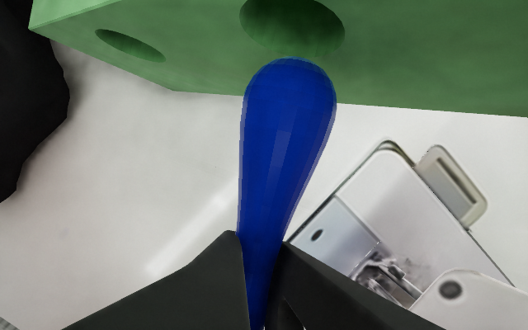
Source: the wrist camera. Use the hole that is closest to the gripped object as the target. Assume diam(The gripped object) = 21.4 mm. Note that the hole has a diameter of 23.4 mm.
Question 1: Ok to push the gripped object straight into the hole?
No. Swing the gripped object's back end 6° closer to the camera, pivoting on its leading end. Shift the gripped object 3.5 mm left. Then slide it straight in.
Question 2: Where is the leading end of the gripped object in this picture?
(300, 60)
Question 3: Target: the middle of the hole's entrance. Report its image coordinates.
(290, 31)
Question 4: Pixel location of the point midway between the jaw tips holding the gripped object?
(251, 255)
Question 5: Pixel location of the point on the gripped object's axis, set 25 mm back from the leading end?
(274, 167)
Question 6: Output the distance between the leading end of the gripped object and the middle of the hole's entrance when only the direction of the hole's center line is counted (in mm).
5.6
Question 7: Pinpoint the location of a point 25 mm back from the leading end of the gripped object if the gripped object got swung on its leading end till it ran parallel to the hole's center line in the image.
(274, 168)
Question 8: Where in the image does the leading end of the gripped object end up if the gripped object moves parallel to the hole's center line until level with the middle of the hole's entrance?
(306, 35)
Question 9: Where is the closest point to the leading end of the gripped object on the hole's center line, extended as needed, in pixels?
(284, 56)
